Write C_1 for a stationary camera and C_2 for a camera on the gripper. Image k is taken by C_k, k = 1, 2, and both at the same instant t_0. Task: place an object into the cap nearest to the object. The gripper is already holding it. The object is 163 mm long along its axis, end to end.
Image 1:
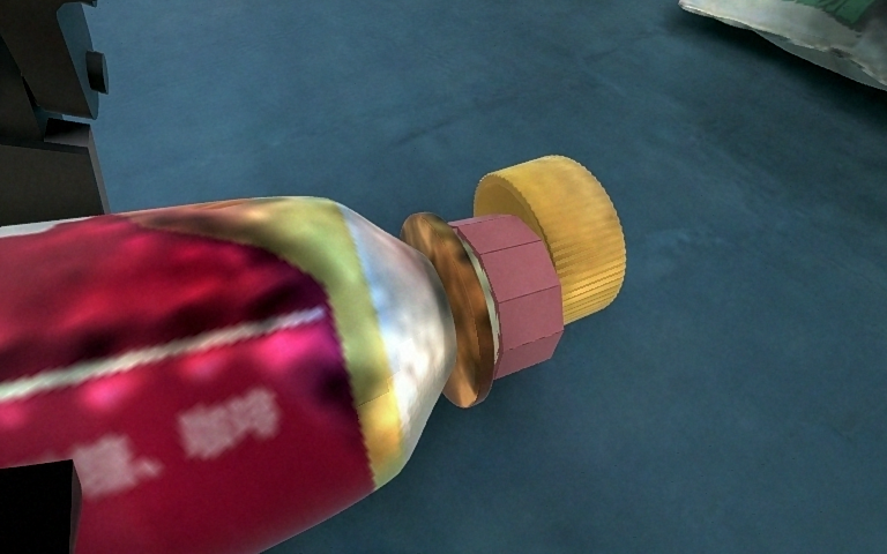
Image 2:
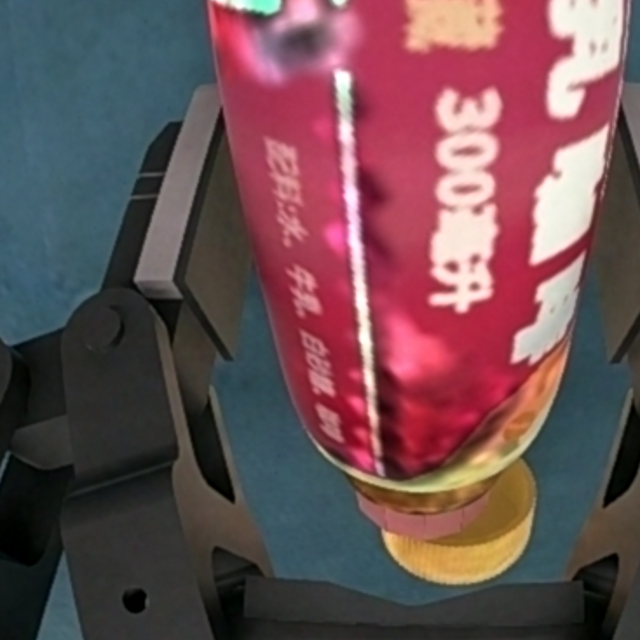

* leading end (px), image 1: (511, 288)
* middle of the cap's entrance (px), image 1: (508, 256)
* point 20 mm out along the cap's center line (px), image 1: (427, 285)
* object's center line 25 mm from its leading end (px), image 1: (400, 320)
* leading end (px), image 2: (422, 480)
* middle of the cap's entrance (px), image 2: (457, 485)
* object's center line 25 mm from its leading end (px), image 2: (422, 413)
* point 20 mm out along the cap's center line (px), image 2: (460, 423)
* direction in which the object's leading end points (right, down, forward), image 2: [0.03, 0.75, 0.66]
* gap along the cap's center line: 0.0040 m
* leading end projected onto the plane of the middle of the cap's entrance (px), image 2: (423, 491)
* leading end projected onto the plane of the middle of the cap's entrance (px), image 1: (527, 282)
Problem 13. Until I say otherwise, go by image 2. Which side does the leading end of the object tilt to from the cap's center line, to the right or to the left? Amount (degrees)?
1° left
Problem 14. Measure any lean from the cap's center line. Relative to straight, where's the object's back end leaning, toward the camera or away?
It's leaning toward the camera.
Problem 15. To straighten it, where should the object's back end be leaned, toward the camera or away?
It should be leaned away from the camera.
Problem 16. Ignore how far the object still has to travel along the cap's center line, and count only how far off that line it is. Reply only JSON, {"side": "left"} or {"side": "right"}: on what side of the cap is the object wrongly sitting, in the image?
{"side": "left"}
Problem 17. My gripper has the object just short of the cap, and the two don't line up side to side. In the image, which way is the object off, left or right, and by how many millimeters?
Left, 8.3 mm
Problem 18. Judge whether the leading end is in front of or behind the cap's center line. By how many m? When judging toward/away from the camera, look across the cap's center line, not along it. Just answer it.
0.0021 m in front
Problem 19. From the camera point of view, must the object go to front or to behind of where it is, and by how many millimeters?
To behind, 2.1 mm
